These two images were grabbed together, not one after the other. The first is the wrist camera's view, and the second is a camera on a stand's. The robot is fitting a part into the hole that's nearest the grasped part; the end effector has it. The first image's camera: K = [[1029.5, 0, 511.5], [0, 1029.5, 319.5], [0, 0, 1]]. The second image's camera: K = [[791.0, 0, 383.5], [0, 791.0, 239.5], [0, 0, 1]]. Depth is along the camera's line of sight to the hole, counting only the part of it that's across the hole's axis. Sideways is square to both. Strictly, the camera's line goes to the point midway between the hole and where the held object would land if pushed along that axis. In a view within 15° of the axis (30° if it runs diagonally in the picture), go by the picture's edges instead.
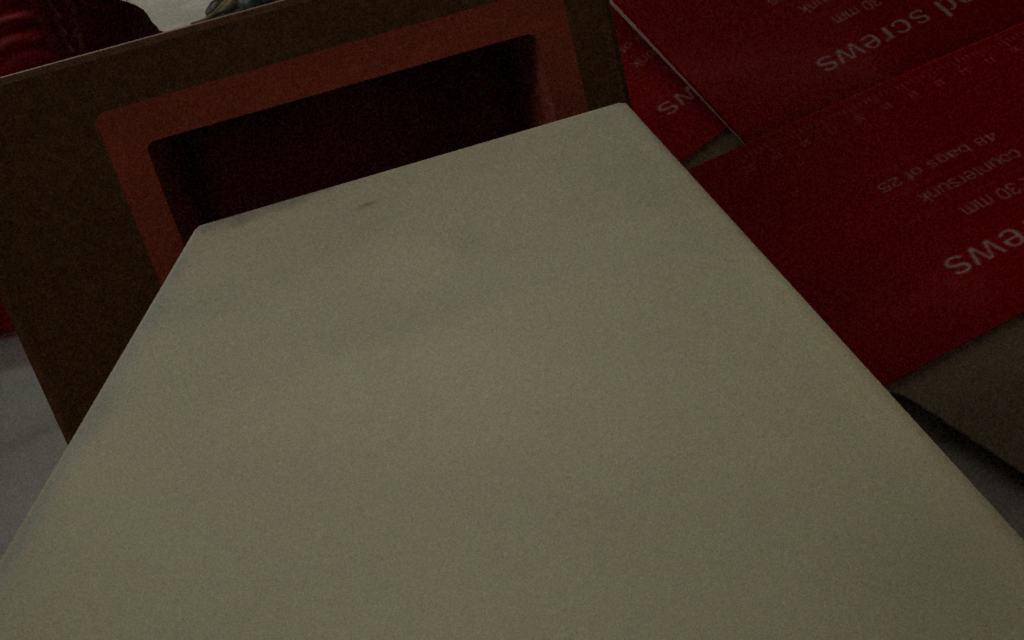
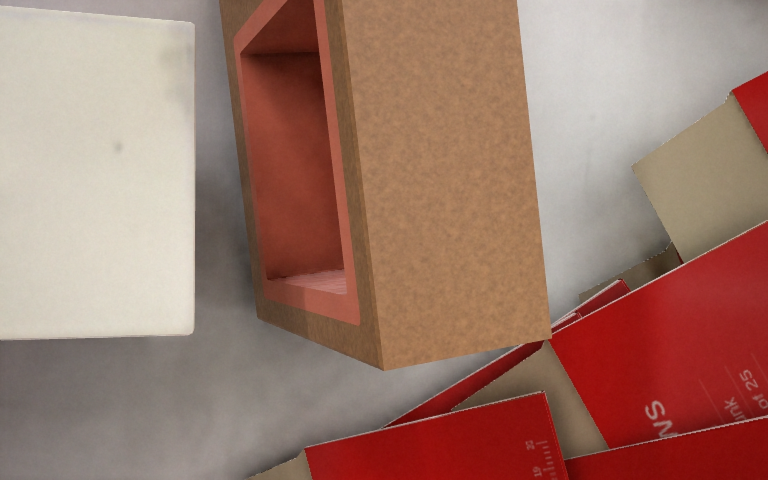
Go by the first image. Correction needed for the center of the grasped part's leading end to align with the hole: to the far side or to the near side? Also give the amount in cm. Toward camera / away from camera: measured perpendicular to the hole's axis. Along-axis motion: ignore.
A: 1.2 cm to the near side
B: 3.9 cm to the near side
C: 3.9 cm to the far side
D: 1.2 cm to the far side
A
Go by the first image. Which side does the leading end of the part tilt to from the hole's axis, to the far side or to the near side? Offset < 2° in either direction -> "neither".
Near side
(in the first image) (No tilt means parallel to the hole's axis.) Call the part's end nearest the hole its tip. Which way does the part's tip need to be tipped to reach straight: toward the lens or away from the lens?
Away from the lens, by 4°.
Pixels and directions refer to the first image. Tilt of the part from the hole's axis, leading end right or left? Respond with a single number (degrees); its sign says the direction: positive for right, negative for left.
8
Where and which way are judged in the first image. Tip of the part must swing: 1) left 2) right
1
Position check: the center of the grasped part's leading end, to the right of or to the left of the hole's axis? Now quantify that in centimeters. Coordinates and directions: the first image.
0.6 cm right
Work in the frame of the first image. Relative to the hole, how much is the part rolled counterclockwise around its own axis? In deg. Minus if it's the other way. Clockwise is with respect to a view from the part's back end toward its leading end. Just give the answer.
1
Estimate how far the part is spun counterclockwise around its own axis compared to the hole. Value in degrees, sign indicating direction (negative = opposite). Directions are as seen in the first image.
1
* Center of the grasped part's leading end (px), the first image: (477, 373)
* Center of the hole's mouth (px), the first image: (406, 289)
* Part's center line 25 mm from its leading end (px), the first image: (486, 442)
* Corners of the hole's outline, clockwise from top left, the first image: (144, 143), (535, 31), (626, 412), (290, 522)
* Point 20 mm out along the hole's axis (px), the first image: (417, 318)
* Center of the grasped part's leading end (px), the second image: (185, 191)
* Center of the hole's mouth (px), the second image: (284, 154)
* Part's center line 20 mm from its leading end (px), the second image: (112, 189)
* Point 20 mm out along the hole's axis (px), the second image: (215, 160)
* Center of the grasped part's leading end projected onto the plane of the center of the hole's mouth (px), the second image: (278, 182)
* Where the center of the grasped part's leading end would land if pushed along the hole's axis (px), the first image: (455, 327)
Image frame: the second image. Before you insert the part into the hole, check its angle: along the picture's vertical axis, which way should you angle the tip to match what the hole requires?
Up
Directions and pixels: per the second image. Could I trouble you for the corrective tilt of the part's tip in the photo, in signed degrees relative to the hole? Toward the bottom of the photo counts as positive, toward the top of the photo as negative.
-7°
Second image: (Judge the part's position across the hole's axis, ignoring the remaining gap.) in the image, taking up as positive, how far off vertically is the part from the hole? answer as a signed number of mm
-8 mm
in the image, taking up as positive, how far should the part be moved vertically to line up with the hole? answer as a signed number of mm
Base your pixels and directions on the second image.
+8 mm
